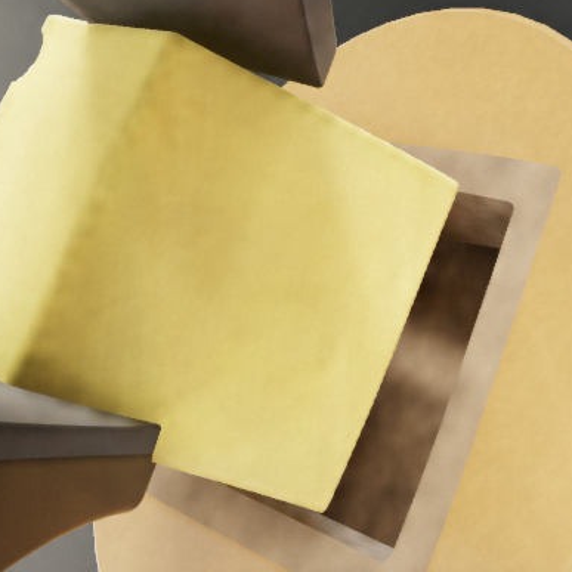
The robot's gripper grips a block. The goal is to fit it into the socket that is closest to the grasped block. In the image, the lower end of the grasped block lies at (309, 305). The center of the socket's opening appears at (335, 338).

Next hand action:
Tilt the block's back end 2° toward the top of the picture and 6° nearer to the camera, pivoting on its leading end. Turn it 5° anticlockwise, as seen from its back end. Shift the block 1.8 mm toward the bottom of the picture and 1.2 mm nearer to the camera. Then guide it straight in.
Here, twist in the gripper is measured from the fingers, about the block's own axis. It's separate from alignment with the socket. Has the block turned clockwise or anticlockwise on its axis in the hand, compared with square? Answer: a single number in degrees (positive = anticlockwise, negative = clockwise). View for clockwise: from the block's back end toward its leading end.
-6
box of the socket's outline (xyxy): [171, 166, 520, 565]
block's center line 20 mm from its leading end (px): (152, 238)
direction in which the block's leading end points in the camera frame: [0.72, 0.44, 0.53]
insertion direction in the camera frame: [0.65, 0.46, 0.61]
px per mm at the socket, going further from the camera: 6.1
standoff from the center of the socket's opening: 4.2 mm
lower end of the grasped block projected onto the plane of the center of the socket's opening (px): (336, 318)
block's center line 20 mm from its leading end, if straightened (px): (165, 235)
